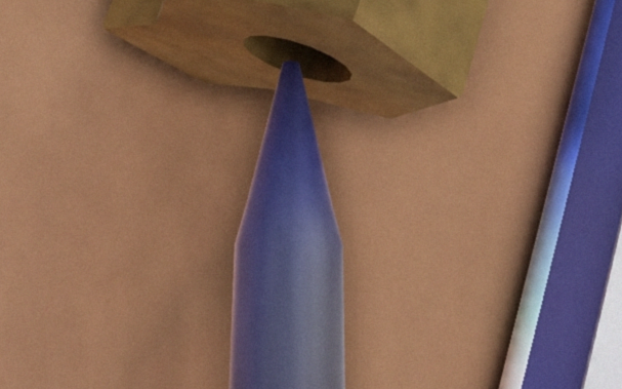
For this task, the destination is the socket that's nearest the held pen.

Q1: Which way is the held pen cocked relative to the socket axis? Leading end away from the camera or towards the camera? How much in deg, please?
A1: towards, 1 degree

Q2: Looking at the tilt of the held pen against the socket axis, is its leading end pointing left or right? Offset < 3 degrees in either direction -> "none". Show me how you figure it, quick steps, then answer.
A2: Leading end at (290, 63)
20 mm back along its center line: (288, 295)
If it were straight, that would be at (216, 284)
The difference has a component of 71.6 px right
At about 12.03 px/mm, that's 71.6 / 12.03 = 6.0 mm
Its rear end leans asin(6.0 / 20) = 17° that way, so its leading end points left
So: left

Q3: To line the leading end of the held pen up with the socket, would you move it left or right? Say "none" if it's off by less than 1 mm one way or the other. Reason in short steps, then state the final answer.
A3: Leading end at (290, 63), socket at (297, 60)
Gap along the axis ≈ 0.9 mm
Pushed straight in, it lands at (294, 53)
Its miss has a component of 4.9 px left
Scale that way ≈ 11.09 px/mm
Offset = 4.9 / 11.09 = 0.4 mm
So: none

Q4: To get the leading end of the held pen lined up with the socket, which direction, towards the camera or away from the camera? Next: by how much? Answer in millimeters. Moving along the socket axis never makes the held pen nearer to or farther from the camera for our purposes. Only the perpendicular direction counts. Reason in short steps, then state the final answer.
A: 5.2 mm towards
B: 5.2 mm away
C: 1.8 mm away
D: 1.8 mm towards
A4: Leading end at (290, 63), socket at (297, 60)
Gap along the axis ≈ 0.9 mm
Pushed straight in, it lands at (294, 53)
Its miss has a component of 5.5 px towards the camera
Scale that way ≈ 3.1 px/mm
Offset = 5.5 / 3.1 = 1.8 mm
So: C
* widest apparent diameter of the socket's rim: 114 px
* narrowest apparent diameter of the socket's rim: 31 px
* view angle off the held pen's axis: 76 degrees
